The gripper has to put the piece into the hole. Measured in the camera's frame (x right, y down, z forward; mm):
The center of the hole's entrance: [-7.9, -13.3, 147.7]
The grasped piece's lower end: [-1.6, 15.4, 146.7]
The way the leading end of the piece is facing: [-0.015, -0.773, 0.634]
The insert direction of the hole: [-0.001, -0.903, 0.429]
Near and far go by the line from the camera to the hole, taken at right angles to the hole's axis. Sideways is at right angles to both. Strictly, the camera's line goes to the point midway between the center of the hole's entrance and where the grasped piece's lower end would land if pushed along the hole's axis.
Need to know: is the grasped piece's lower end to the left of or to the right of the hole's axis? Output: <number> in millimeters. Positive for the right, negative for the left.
7

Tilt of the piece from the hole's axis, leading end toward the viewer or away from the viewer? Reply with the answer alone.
Away

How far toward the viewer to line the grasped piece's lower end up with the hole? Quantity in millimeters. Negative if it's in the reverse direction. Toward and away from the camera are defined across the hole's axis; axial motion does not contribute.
11
